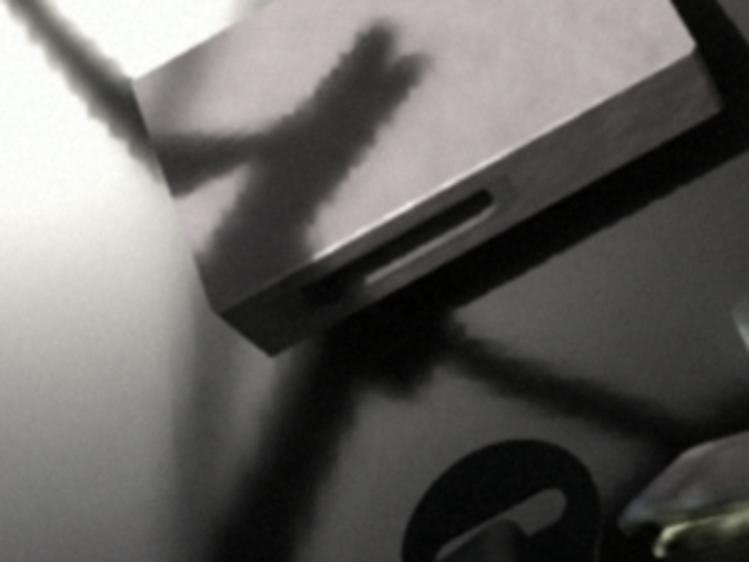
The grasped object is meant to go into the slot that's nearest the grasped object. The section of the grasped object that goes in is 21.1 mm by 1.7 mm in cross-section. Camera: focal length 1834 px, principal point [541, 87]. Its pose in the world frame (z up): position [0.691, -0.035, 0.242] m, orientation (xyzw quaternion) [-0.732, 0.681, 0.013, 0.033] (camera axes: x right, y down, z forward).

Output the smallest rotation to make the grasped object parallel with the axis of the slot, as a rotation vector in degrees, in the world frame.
[8, -13, -1]

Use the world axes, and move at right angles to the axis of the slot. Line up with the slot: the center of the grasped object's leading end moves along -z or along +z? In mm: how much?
-z, 11.3 mm

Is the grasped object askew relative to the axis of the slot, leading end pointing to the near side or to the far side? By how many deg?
far side, 15 deg

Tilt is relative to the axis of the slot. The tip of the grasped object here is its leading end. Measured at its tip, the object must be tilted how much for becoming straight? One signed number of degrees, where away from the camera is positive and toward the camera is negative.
-15°

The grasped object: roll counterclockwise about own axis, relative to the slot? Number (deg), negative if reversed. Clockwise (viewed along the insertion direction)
-2

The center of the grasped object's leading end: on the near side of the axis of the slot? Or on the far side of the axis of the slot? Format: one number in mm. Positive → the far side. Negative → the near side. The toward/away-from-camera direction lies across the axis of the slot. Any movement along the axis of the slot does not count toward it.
-13.0

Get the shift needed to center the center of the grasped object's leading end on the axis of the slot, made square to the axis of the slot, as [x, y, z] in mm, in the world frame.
[-5.8, -2.8, -11.3]

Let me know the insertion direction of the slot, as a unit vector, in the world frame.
[0.73, 0.47, -0.49]

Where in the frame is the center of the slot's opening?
[398, 251]

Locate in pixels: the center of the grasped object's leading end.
[470, 454]

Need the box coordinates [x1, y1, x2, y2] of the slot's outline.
[294, 190, 497, 308]

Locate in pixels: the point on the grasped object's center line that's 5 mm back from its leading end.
[485, 491]

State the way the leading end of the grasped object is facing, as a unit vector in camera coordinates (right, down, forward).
[-0.32, -0.59, 0.74]

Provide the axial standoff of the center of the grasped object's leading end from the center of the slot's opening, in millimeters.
33.1 mm

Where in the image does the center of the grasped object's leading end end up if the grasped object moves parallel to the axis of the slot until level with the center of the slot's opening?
[363, 204]
